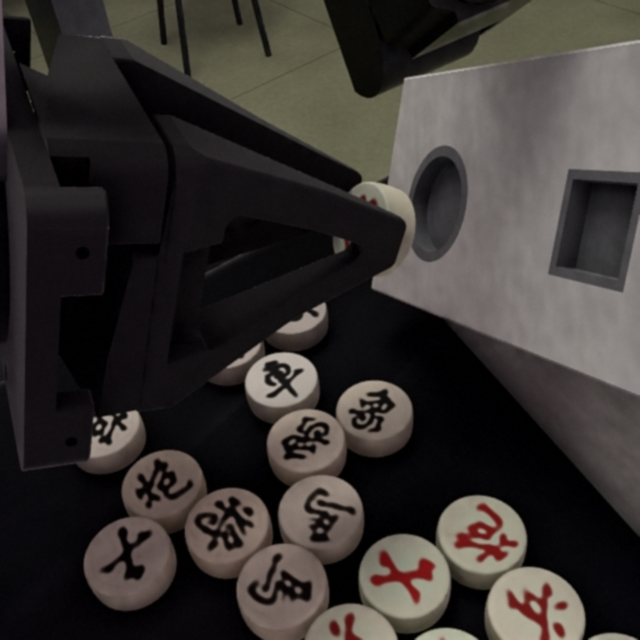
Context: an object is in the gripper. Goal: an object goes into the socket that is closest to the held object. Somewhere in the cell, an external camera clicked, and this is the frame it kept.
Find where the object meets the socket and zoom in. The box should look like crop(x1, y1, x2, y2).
crop(290, 60, 640, 410)
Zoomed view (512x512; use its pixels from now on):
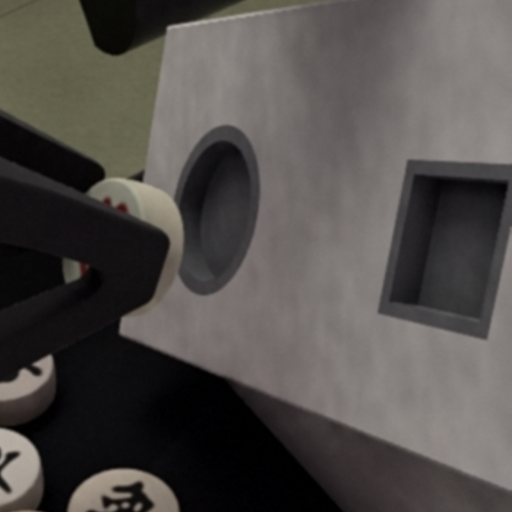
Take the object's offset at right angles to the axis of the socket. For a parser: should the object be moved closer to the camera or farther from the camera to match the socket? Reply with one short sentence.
It should be moved farther from the camera.
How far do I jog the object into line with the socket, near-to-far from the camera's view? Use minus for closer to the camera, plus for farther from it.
+18.6 mm
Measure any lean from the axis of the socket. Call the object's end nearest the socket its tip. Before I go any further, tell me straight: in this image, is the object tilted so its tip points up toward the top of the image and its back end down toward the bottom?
No
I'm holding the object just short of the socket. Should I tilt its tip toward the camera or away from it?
Toward the camera.
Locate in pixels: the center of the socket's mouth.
[212, 210]
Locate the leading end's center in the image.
[141, 253]
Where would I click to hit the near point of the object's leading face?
[183, 261]
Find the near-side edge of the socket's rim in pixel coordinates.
[249, 214]
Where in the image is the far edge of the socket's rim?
[179, 207]
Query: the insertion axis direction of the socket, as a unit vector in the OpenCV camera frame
[0.92, 0.07, 0.38]
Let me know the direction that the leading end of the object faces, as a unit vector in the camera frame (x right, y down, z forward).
[0.82, 0.12, 0.57]
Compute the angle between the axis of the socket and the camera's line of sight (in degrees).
60.1°
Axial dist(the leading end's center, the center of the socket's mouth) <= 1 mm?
No
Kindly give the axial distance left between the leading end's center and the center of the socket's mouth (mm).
25.3 mm
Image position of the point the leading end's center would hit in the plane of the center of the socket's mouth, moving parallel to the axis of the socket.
[248, 266]
